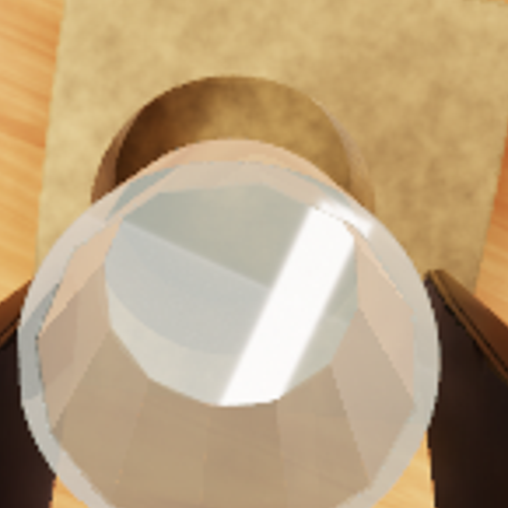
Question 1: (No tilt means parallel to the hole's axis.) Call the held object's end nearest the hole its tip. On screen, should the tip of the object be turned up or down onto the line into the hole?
up

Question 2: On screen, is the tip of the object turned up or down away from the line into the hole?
down

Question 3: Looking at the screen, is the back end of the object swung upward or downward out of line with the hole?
upward

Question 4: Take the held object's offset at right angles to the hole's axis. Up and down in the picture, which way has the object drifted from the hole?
Down
